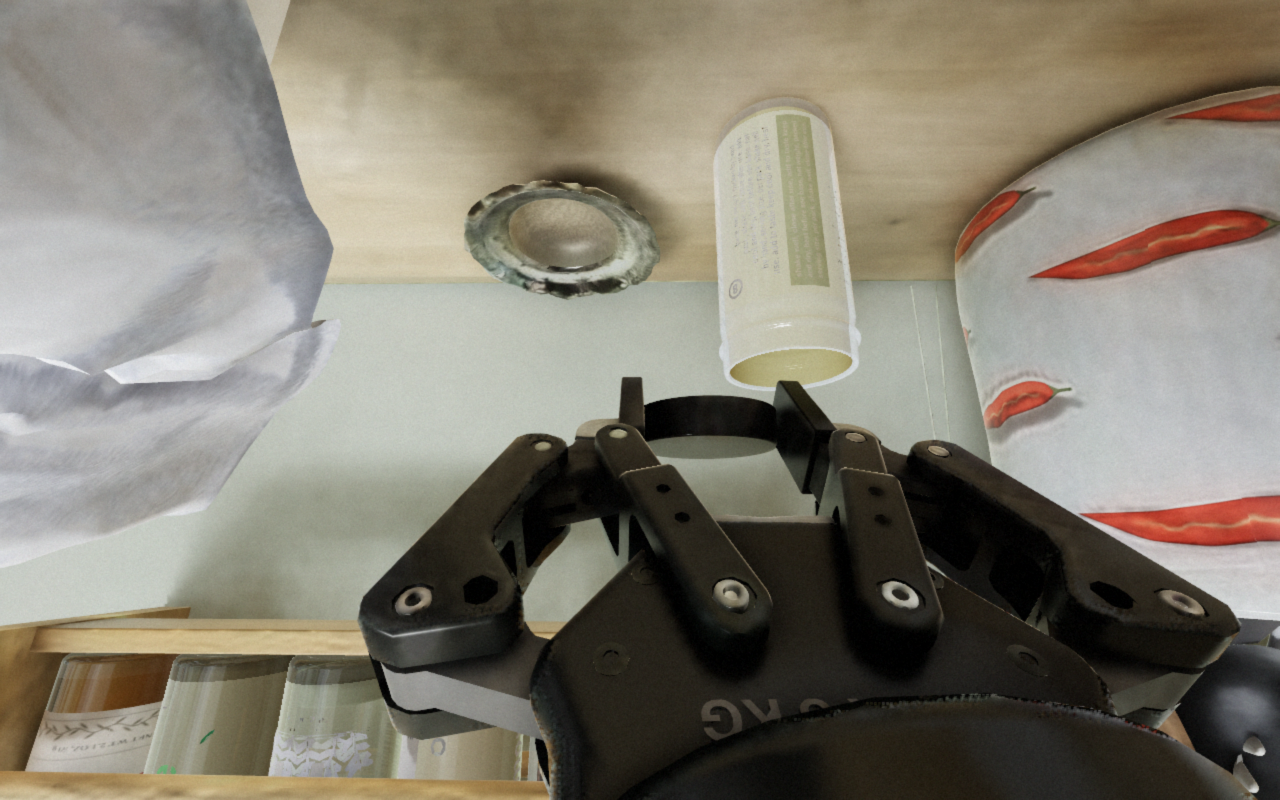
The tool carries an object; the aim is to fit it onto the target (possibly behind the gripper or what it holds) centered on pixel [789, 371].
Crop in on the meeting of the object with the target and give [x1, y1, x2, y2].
[480, 70, 1030, 620]
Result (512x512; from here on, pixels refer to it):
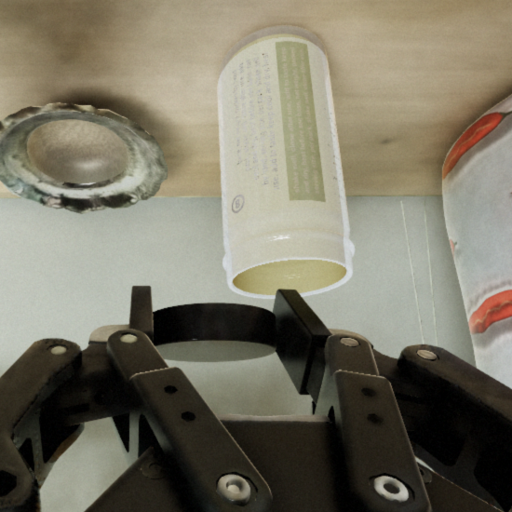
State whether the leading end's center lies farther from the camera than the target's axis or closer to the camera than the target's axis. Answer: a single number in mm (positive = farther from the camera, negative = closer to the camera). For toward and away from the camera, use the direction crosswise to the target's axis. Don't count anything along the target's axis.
3.2
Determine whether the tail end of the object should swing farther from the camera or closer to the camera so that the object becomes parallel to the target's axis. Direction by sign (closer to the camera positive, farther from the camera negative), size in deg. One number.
1
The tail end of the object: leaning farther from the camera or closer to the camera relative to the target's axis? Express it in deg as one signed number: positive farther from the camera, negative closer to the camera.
1
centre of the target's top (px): (287, 280)
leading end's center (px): (208, 320)
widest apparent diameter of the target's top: 128 px
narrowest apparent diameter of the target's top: 40 px
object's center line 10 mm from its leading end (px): (209, 345)
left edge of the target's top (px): (226, 284)
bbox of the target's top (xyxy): [226, 257, 354, 299]
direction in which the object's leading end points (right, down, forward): [0.01, -0.96, 0.27]
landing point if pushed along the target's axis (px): (207, 288)
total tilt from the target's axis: 1°
